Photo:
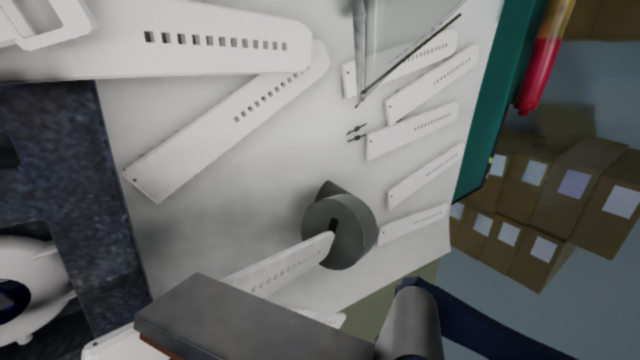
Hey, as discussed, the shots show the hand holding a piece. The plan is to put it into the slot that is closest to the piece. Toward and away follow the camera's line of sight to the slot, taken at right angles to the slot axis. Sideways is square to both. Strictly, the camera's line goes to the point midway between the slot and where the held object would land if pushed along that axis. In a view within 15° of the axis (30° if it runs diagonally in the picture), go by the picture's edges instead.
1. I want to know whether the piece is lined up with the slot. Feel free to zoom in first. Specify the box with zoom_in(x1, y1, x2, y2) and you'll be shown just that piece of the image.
zoom_in(230, 160, 380, 310)
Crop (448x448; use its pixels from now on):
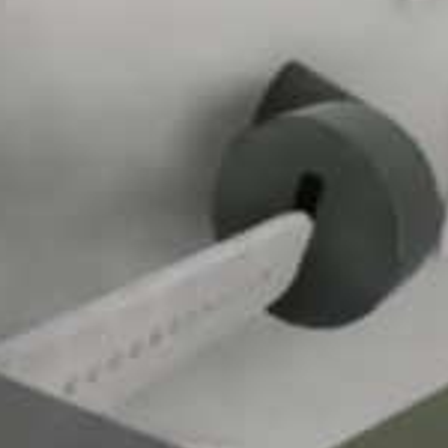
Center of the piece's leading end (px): (302, 246)
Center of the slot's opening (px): (299, 223)
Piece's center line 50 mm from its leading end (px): (140, 337)
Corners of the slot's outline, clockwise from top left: (304, 168), (326, 179), (294, 277), (273, 265)
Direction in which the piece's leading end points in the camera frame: [0.52, -0.09, 0.85]
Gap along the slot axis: 0.9 mm
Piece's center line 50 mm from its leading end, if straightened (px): (143, 339)
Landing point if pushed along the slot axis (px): (304, 244)

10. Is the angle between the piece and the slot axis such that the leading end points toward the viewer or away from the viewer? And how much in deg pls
Toward, 0.7 degrees

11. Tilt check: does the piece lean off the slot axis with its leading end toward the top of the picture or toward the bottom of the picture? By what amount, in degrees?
Down, 0.6 degrees

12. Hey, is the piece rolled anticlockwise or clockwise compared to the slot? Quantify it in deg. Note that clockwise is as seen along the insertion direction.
Clockwise, 2.8 degrees
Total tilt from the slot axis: 0.9 degrees
